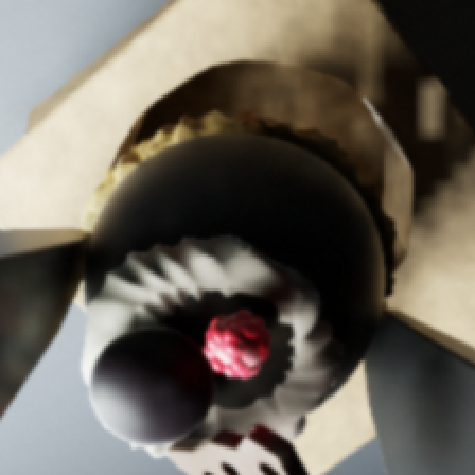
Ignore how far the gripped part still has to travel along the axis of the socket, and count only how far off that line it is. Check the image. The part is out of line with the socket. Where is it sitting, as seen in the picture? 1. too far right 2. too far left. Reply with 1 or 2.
2
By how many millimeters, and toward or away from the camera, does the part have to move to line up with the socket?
8.1 mm toward the camera.
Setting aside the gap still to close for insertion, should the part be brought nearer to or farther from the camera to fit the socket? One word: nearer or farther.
nearer
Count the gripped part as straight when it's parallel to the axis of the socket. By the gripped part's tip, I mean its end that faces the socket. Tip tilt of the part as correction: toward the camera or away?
As correction, the tip should be tilted 2° away from the camera.
